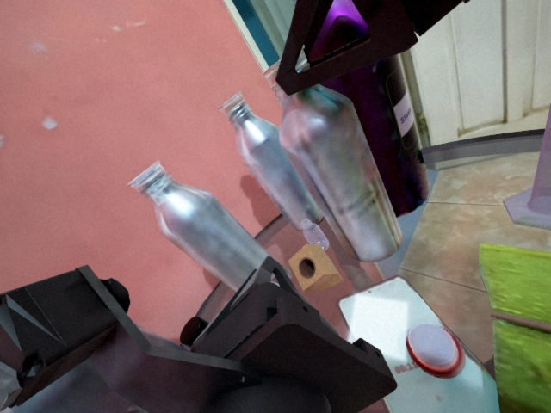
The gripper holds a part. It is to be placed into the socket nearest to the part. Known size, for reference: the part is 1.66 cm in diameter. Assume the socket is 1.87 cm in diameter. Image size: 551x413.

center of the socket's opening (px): (306, 267)
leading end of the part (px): (284, 276)
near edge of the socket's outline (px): (314, 267)
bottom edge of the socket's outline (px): (307, 276)
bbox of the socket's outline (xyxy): [299, 258, 314, 276]
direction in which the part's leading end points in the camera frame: [0.62, 0.43, 0.65]
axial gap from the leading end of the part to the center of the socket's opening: 35.4 mm
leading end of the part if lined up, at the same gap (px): (285, 268)
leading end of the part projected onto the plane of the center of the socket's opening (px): (306, 274)
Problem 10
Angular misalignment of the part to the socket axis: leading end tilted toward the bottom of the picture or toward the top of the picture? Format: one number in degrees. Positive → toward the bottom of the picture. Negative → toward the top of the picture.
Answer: 14
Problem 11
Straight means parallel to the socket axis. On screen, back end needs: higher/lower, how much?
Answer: Lower, 14°
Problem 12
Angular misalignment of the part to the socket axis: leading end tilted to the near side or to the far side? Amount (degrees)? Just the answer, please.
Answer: 5° to the far side
